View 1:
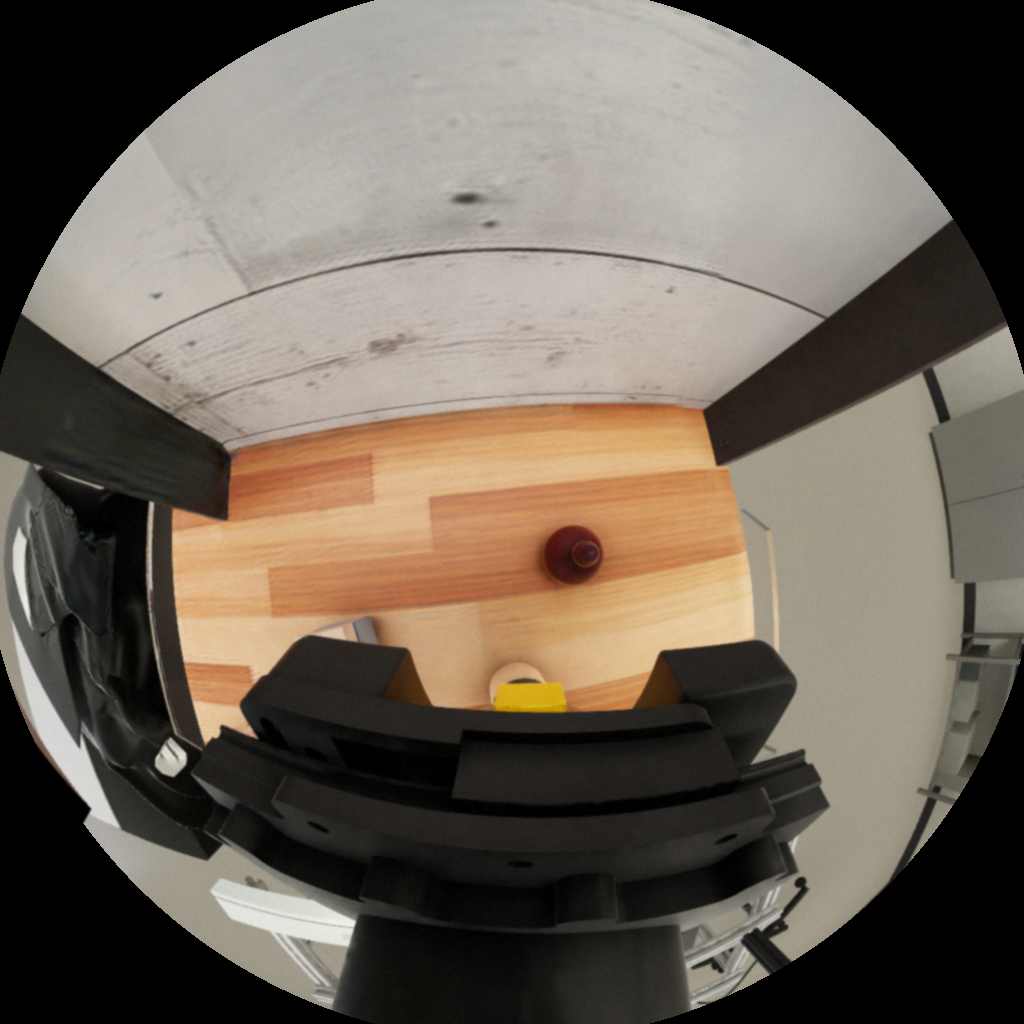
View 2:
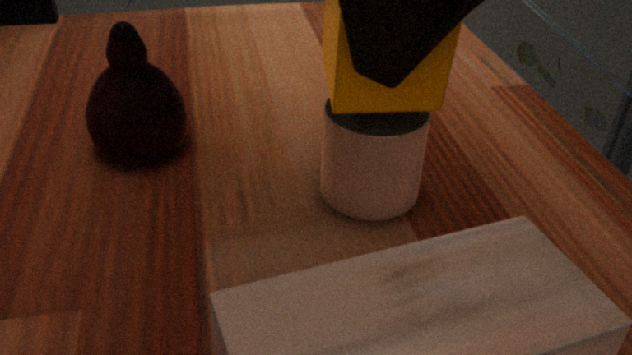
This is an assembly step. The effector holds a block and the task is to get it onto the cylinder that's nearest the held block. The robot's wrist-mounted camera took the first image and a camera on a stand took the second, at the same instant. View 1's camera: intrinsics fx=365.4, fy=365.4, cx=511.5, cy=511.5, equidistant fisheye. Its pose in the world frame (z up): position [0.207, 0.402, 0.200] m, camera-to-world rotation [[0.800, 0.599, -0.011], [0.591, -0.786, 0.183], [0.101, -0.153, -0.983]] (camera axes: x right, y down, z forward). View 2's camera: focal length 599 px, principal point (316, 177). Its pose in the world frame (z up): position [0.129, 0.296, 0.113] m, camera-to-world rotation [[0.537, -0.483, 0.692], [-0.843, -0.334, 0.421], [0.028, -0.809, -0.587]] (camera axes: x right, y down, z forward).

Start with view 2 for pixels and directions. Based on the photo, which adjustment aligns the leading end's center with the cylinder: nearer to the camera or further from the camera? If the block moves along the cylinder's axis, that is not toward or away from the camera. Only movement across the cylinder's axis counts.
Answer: nearer

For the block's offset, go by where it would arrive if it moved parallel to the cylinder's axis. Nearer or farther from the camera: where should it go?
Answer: nearer

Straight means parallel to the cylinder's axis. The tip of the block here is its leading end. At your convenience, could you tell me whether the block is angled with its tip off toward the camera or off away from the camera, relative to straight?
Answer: Away

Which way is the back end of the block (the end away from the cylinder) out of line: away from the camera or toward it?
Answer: Toward it
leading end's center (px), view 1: (530, 711)
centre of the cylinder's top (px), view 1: (523, 706)
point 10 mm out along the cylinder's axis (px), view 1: (526, 713)
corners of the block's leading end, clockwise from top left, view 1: (499, 683), (561, 681), (561, 737), (501, 738)
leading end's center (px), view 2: (378, 82)
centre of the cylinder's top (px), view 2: (377, 108)
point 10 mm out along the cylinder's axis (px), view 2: (380, 76)
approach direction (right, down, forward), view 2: [-0.03, 0.81, 0.59]
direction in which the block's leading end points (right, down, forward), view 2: [-0.04, 0.71, 0.70]
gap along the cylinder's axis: 7.2 mm
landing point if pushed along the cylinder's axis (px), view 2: (376, 104)
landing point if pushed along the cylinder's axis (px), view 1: (528, 706)

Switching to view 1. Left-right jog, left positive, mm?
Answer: 2.1 mm

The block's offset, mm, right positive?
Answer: 2.1 mm

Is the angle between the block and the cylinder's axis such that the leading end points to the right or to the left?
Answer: right

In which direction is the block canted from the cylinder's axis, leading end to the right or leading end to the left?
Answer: right
